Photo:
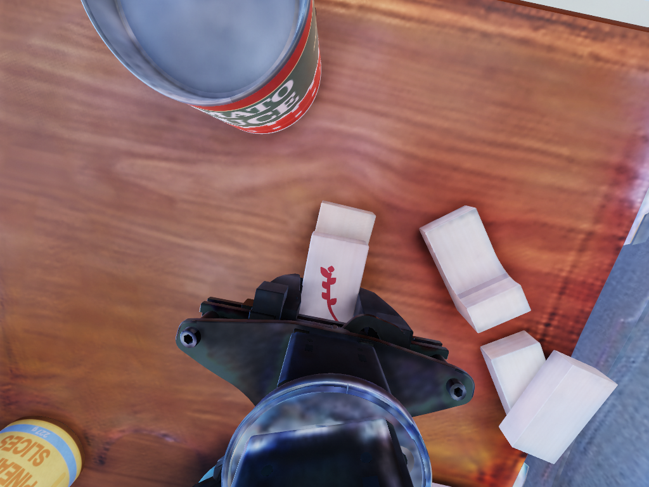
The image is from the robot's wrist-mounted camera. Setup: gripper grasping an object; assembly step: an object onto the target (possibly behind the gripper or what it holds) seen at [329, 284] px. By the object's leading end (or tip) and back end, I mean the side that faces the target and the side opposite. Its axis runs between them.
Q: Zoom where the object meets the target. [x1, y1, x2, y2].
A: [200, 70, 520, 390]
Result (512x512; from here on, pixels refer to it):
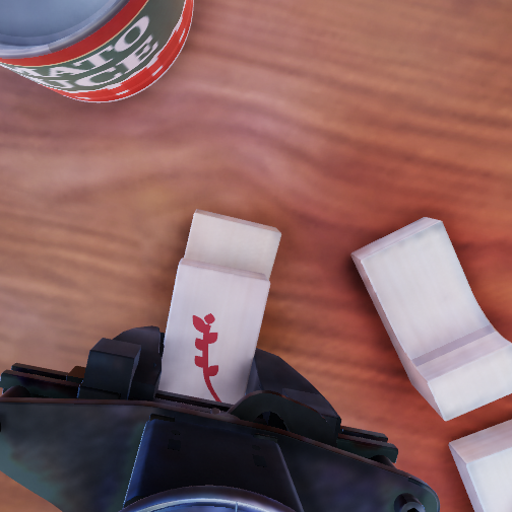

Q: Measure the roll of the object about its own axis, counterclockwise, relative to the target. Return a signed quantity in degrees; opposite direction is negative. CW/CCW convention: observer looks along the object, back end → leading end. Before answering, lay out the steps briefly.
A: Across its leading end, its midline runs from (165, 340) to (247, 356)
Matched to the target, that would run from (165, 339) to (246, 357)
So it's rolled about 2° counterclockwise
Answer: 2
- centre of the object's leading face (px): (206, 348)
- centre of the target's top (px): (207, 343)
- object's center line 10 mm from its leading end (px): (206, 358)
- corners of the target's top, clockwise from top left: (193, 211), (283, 232), (220, 460), (140, 442)
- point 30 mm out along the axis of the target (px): (206, 381)
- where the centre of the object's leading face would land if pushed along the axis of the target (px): (206, 344)
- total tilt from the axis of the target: 3 degrees
